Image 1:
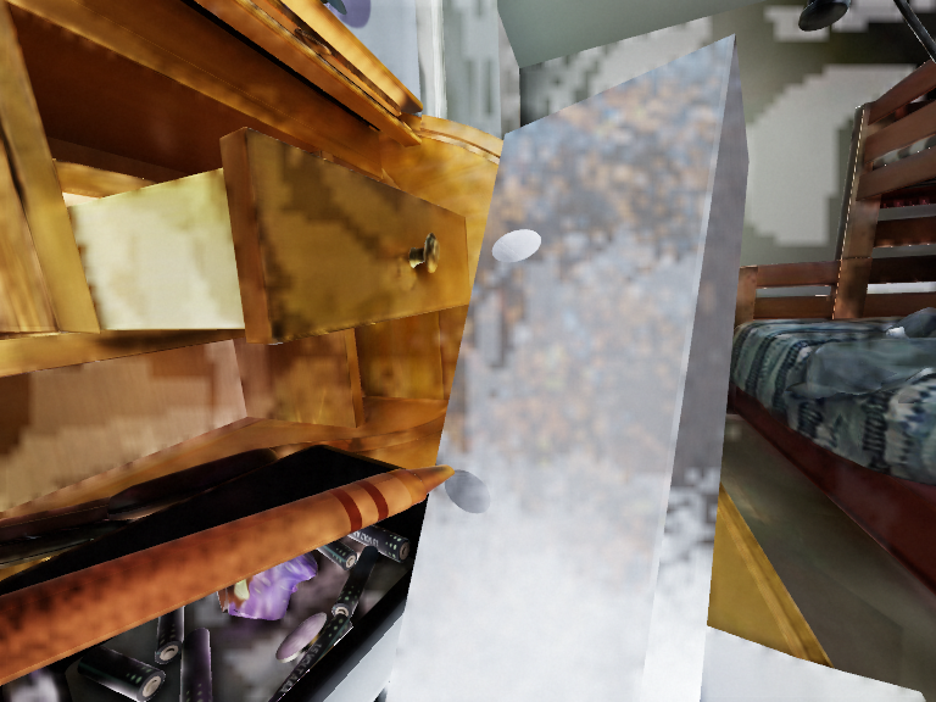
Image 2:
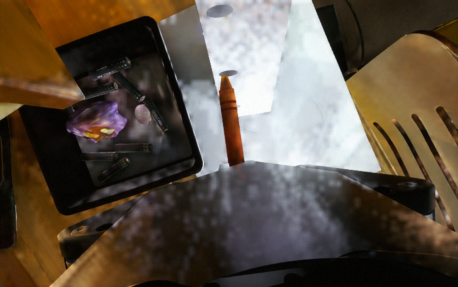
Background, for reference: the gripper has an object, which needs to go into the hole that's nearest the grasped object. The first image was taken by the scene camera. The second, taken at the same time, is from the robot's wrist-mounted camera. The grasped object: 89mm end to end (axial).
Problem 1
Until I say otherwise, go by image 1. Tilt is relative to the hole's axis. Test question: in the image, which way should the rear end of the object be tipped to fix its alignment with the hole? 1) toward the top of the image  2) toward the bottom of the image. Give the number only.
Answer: 1
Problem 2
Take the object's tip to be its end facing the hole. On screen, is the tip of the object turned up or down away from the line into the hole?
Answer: up
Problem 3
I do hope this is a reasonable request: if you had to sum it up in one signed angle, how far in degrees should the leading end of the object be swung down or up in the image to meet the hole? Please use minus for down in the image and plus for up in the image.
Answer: -12°
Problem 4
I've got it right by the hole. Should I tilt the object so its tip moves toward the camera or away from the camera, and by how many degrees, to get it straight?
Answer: Tip away from the camera, 6°
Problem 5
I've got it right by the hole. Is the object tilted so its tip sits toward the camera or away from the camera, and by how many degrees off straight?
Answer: Tip toward the camera, 6°
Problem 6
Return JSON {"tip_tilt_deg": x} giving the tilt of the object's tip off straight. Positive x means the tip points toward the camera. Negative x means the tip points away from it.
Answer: {"tip_tilt_deg": 6}
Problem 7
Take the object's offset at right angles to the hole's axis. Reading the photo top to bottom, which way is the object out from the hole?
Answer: Toward the top
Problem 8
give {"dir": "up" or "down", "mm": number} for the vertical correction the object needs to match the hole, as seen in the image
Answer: {"dir": "down", "mm": 4.7}
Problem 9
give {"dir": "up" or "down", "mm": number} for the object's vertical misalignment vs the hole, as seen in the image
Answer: {"dir": "up", "mm": 4.7}
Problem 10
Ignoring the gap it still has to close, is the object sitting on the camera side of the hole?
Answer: No
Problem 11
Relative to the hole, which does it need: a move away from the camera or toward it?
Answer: toward
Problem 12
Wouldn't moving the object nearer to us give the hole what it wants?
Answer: Yes
